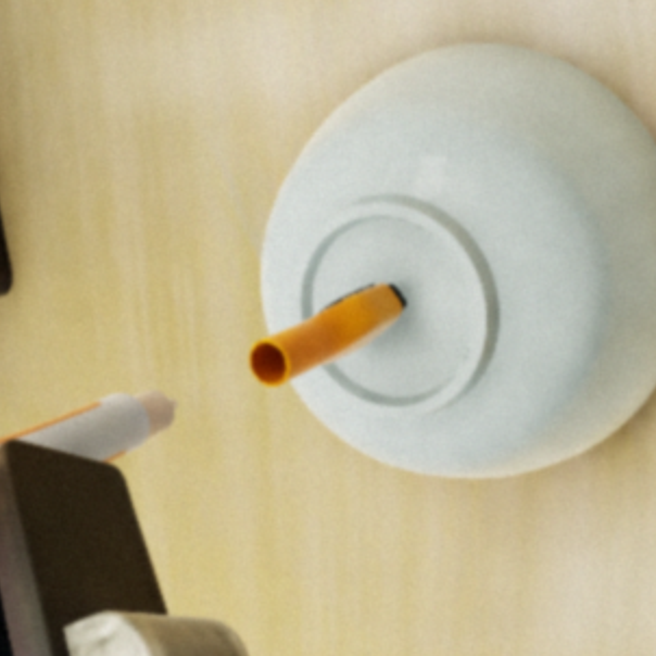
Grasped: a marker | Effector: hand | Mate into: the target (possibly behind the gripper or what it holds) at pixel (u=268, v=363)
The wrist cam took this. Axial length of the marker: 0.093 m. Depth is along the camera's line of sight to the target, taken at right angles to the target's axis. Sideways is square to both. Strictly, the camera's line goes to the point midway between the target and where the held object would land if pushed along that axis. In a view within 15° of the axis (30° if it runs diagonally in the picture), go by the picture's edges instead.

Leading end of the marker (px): x=174, y=403
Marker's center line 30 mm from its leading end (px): x=84, y=442
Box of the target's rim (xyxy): [250, 342, 286, 384]
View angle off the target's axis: 38°
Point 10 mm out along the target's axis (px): x=239, y=376
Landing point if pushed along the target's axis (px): x=260, y=365
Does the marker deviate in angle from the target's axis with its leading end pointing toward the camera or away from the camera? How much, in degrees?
Away, 14°
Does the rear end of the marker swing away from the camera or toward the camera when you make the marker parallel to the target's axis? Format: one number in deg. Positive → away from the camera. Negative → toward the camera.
14
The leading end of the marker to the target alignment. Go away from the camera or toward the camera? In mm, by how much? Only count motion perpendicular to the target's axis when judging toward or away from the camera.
Toward, 2 mm
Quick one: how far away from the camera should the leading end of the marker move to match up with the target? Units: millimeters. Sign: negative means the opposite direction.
-2
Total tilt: 14°
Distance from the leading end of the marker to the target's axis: 2 mm
